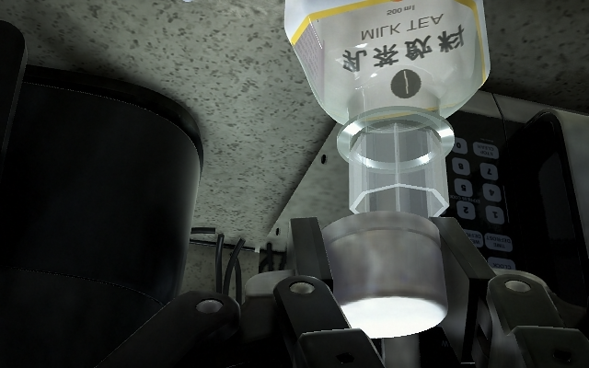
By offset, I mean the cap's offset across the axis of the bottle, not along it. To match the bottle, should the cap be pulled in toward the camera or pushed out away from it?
Pushed out
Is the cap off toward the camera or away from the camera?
toward the camera
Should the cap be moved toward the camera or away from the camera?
away from the camera
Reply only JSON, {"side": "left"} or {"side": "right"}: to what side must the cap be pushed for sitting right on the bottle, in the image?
{"side": "right"}
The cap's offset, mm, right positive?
-6 mm
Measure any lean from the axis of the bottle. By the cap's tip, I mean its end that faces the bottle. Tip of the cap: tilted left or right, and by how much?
Left by 3.1°
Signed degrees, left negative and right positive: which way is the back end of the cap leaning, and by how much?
+3.1°
